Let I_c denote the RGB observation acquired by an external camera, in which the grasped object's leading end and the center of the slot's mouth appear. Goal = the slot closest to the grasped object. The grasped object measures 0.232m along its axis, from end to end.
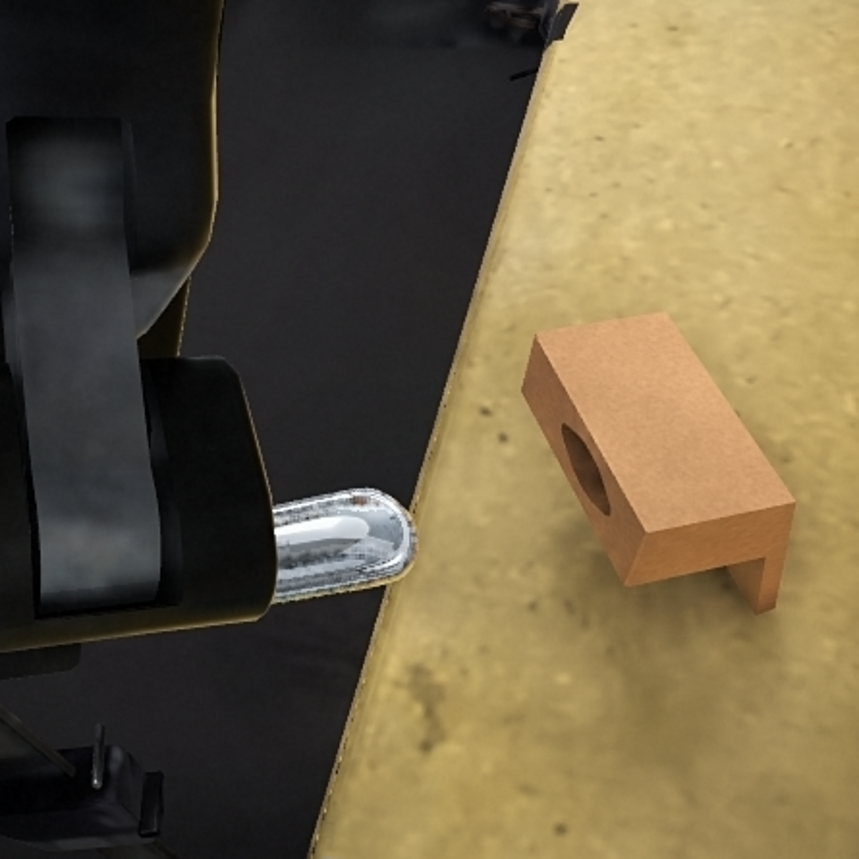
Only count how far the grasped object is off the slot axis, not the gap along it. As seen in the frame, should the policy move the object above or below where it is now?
Above

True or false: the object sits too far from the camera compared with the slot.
True

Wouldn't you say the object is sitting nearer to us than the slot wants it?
No
